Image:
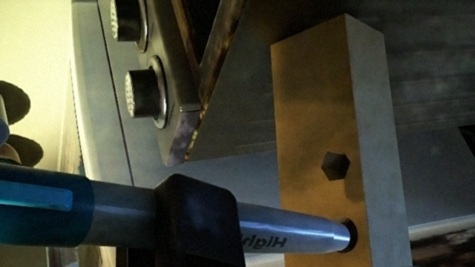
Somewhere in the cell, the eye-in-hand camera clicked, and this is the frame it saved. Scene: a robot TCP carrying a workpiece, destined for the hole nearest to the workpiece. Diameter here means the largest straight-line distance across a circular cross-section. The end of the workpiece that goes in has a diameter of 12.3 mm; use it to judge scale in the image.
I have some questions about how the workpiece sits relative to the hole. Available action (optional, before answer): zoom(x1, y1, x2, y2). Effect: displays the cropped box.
zoom(250, 57, 460, 267)
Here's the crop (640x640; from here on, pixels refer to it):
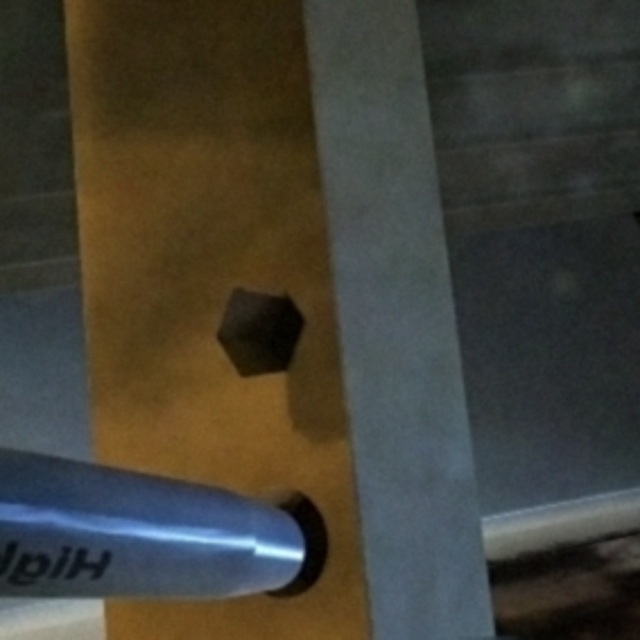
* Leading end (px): (271, 548)
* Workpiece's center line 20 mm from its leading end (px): (163, 537)
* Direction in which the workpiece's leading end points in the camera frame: [0.72, 0.20, 0.67]
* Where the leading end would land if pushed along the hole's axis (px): (330, 547)
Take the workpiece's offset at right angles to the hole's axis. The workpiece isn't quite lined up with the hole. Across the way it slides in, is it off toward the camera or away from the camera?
toward
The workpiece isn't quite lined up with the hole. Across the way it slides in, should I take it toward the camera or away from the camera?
away
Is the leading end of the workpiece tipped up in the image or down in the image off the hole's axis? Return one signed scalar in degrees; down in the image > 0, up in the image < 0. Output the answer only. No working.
3.6
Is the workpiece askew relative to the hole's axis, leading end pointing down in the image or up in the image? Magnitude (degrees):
Down, 3.6°
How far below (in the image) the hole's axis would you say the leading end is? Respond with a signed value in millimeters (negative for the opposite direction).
0.8
